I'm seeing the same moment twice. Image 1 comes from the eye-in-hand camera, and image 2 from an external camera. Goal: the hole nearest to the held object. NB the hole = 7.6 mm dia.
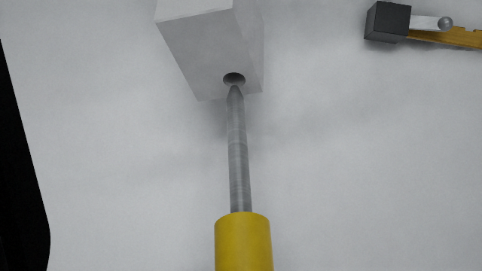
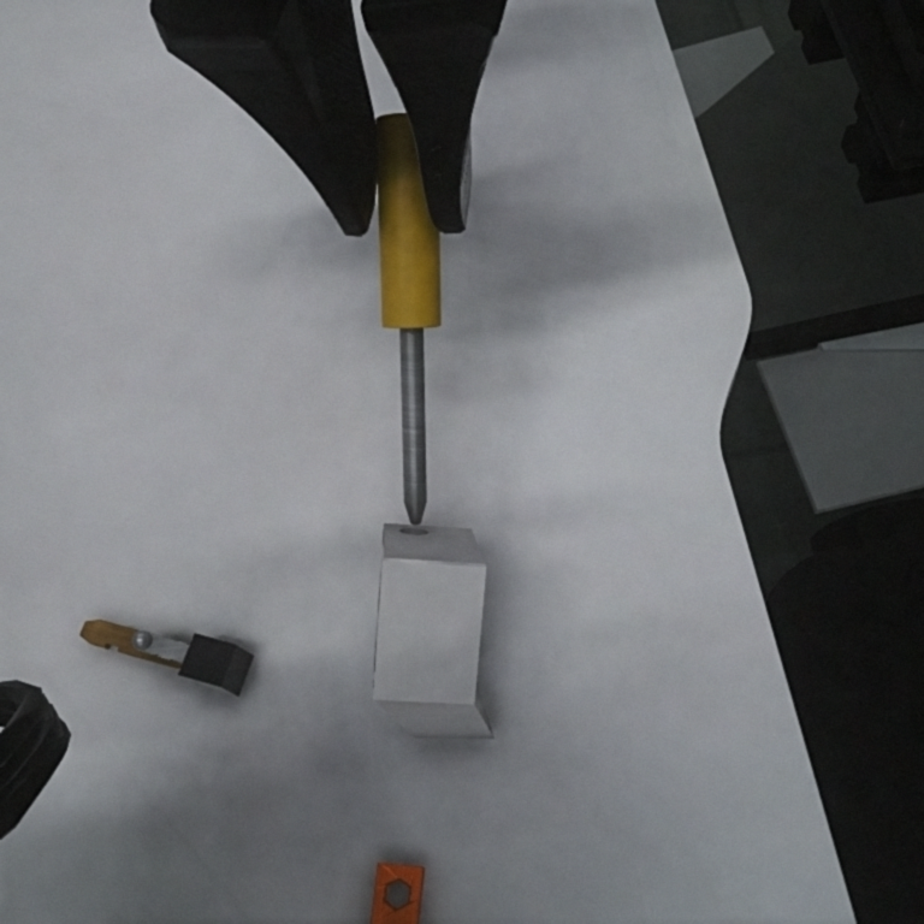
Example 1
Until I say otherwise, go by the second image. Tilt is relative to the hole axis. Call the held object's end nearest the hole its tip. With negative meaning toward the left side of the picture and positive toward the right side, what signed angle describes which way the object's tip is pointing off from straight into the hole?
+5°
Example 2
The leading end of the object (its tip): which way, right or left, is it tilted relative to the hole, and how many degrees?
Right, 5°
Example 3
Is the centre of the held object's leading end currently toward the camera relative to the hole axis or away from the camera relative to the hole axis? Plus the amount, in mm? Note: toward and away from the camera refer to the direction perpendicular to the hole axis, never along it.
away, 1.6 mm
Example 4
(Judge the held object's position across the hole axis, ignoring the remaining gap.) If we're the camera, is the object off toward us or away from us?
away from us
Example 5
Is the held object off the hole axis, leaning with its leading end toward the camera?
no
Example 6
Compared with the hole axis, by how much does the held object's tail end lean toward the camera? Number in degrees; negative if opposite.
2
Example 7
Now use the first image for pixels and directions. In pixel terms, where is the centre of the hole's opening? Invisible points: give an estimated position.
[234, 80]
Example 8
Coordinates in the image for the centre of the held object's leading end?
[234, 87]
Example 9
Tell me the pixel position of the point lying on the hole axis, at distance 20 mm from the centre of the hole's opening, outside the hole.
[231, 129]
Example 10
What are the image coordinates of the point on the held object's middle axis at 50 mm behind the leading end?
[241, 221]
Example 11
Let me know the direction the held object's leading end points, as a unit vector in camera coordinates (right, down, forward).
[-0.05, -0.78, 0.62]
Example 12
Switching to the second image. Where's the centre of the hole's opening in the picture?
[414, 531]
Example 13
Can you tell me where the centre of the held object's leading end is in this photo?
[415, 523]
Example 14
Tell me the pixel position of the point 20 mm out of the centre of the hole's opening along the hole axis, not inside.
[420, 455]
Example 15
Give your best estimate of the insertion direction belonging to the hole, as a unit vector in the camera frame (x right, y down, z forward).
[-0.08, 0.99, 0.14]
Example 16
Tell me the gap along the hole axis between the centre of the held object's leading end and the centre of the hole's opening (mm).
1.7 mm
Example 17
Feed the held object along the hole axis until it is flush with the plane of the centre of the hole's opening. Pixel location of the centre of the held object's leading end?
[415, 530]
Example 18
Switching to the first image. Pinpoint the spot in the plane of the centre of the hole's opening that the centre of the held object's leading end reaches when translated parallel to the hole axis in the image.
[234, 83]
